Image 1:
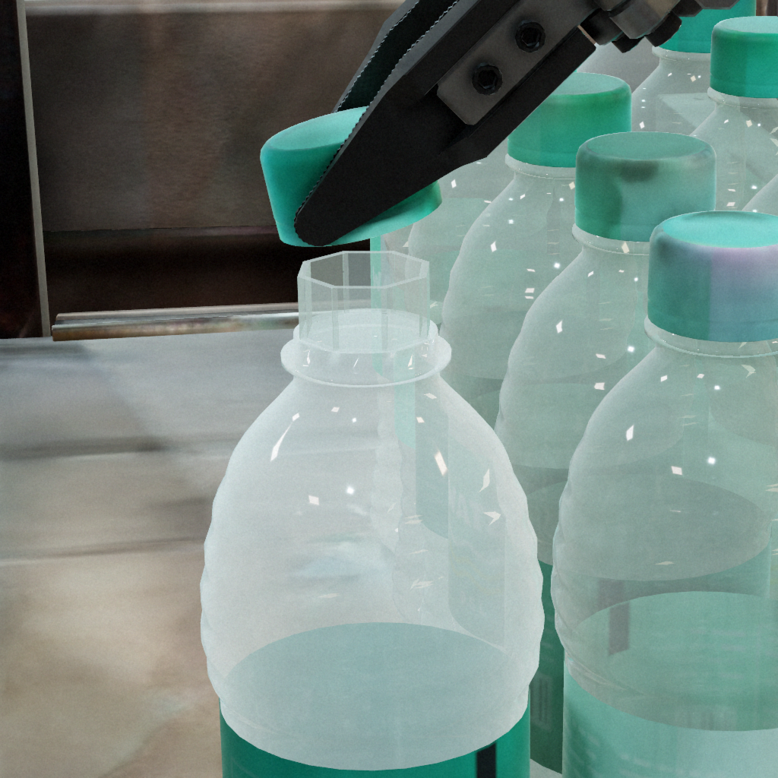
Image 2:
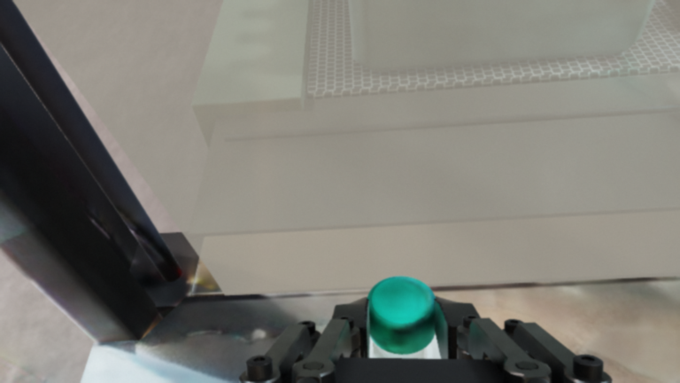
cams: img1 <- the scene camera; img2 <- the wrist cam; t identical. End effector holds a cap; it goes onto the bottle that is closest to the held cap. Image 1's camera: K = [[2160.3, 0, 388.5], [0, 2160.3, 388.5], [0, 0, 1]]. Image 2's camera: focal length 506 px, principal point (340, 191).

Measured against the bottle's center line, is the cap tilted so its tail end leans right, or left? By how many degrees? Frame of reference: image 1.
Left, 12°
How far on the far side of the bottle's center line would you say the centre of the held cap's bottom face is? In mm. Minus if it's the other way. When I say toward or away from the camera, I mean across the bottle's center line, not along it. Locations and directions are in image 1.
0.9
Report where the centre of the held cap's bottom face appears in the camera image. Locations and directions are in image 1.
(361, 218)
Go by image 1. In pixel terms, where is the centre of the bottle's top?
(364, 268)
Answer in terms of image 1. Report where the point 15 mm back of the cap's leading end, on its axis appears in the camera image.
(342, 140)
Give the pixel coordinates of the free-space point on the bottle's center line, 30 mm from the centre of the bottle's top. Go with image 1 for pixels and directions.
(360, 108)
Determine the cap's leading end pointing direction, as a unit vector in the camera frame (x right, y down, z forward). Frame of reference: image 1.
[0.23, 0.92, 0.33]
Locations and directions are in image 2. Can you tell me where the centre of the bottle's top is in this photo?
(399, 335)
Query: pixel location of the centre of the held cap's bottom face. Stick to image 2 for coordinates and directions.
(401, 325)
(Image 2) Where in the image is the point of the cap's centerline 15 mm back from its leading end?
(401, 303)
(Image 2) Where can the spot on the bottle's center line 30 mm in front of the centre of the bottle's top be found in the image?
(399, 303)
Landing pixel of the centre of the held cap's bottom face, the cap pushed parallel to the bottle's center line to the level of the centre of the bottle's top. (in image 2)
(401, 335)
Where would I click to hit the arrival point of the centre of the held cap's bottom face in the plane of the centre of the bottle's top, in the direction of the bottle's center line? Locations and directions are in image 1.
(362, 267)
